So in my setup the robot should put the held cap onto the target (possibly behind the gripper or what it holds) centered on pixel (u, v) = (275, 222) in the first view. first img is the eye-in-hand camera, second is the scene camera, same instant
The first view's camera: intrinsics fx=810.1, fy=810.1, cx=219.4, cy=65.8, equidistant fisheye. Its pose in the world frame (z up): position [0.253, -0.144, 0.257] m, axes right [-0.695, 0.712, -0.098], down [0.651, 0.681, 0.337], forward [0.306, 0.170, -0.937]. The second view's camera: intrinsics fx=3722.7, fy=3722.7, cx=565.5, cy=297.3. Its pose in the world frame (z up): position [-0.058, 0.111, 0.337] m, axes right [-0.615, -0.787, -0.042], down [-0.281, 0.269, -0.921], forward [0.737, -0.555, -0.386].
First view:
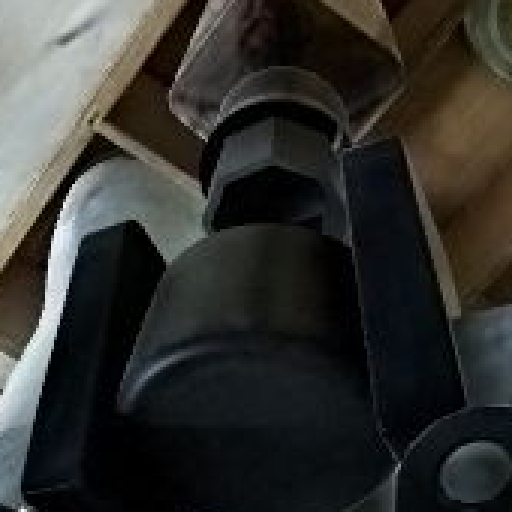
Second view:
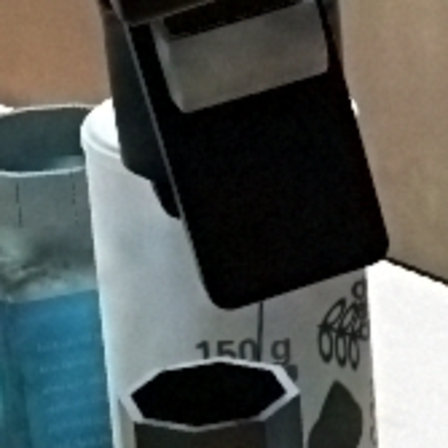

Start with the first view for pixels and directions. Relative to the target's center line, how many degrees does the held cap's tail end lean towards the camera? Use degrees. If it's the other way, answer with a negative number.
-1
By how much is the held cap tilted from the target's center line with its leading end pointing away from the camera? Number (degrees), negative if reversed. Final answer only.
-1
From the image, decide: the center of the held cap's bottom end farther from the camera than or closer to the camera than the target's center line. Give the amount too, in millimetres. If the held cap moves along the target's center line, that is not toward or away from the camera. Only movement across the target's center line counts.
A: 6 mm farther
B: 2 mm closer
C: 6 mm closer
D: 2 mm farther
C
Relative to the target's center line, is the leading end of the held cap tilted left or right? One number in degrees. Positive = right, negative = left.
1
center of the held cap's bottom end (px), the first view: (271,325)
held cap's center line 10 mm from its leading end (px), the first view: (265,387)
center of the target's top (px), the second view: (208,393)
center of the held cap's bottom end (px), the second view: (234,146)
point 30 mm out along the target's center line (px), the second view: (188,162)
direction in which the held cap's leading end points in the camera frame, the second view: [0.06, 0.93, 0.37]
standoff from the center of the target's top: 32 mm
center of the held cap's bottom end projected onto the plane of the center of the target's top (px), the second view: (254,396)
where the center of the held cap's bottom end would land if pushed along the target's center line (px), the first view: (281,187)
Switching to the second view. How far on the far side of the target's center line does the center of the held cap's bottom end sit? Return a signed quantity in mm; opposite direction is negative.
-2
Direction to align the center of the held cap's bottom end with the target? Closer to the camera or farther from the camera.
farther
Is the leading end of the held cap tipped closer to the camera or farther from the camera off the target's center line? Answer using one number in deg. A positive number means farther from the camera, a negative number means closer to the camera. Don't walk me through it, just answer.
-1
